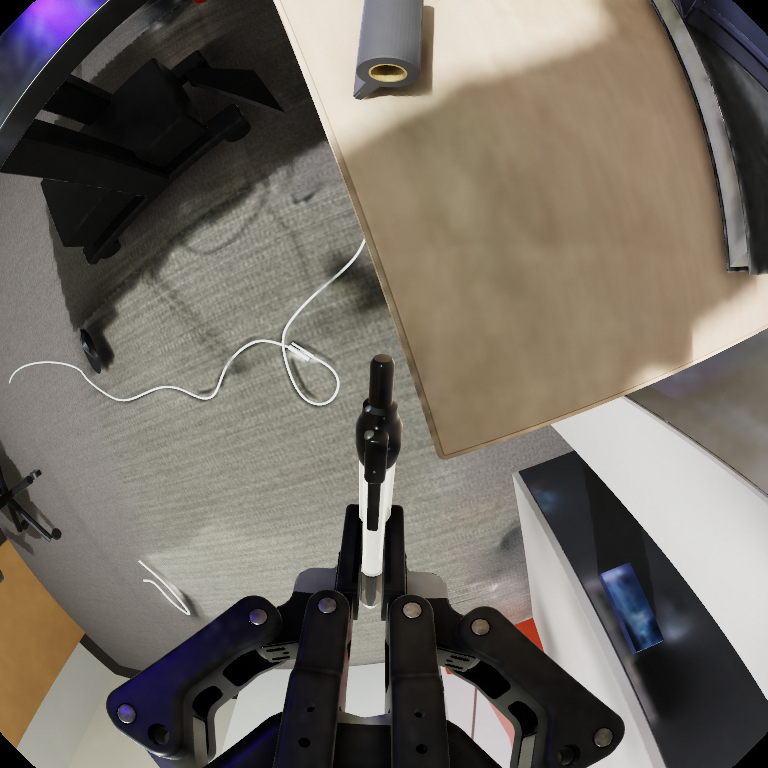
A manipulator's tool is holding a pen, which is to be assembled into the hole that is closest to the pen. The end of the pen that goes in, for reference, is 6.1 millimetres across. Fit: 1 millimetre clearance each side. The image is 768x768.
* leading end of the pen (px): [382, 357]
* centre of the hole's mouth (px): [387, 73]
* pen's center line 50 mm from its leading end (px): [375, 494]
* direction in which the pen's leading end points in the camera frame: [0.05, -0.85, -0.53]
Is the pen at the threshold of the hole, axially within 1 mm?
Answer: no
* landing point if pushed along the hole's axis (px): [400, 76]
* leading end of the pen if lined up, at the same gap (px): [369, 357]
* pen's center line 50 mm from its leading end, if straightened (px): [372, 521]
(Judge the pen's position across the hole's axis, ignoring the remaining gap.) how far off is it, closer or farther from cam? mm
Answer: farther, 1.0 mm
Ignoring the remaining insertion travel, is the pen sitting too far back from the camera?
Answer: Yes.
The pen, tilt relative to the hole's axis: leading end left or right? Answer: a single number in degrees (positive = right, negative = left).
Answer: -1
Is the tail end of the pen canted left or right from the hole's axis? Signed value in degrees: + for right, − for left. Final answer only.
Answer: 1
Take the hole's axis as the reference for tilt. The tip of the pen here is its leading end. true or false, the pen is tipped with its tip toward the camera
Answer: true
